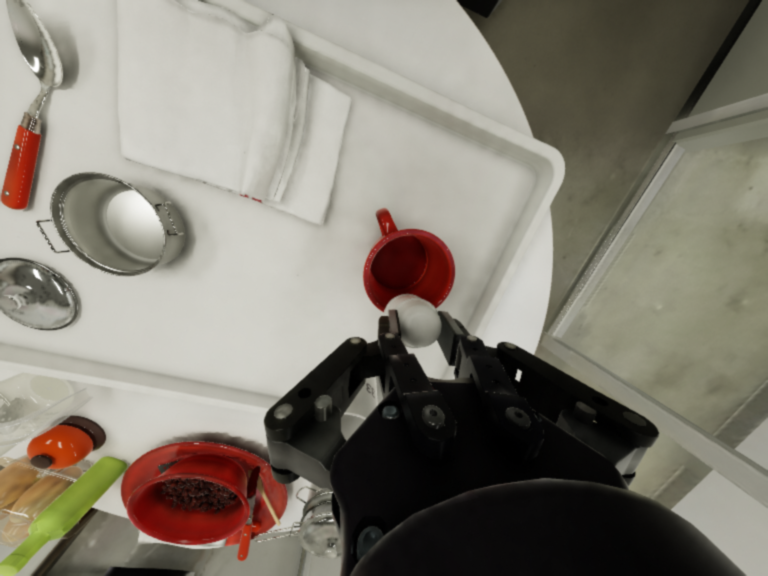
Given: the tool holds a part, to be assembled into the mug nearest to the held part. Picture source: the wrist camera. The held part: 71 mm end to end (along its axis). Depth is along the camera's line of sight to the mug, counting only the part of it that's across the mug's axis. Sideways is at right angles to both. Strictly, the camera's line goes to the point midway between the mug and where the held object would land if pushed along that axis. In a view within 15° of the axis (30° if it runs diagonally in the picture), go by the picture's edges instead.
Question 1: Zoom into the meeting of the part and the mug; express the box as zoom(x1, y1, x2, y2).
zoom(250, 170, 510, 430)
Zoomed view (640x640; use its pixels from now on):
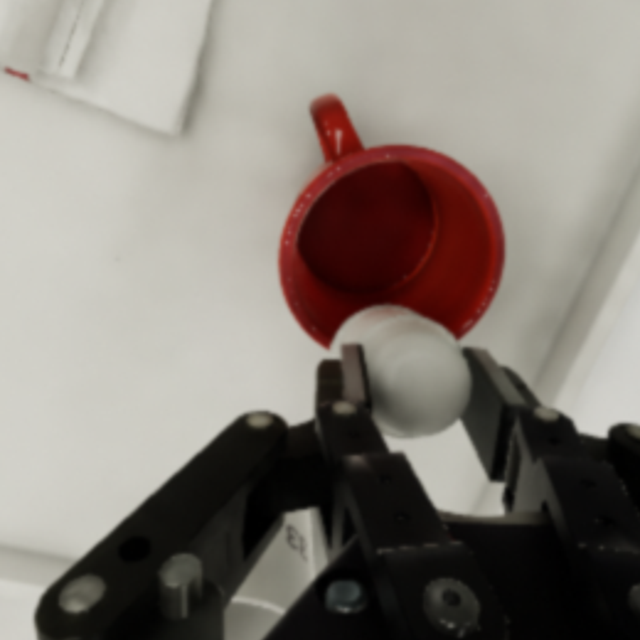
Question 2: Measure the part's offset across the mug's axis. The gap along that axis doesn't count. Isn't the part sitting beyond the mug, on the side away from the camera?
Yes
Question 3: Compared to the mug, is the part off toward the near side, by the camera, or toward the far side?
Toward the far side, 29.2 mm.
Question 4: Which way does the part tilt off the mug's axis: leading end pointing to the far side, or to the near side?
far side
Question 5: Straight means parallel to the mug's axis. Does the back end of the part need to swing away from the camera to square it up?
Yes
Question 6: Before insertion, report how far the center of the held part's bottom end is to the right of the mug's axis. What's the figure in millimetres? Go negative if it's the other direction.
-21.6
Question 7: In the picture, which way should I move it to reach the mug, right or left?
right
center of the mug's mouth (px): [394, 263]
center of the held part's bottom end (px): [386, 363]
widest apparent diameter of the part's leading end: 117 px
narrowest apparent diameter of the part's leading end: 115 px
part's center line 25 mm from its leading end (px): [397, 369]
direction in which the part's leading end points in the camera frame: [-0.04, 0.05, 1.00]
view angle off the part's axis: 10°
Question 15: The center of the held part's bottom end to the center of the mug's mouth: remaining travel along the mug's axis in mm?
Unclear at this size: about 0 to 23 mm. A closer look would help.
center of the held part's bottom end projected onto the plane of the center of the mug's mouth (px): [379, 347]
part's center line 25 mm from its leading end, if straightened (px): [399, 394]
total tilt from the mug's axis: 21°
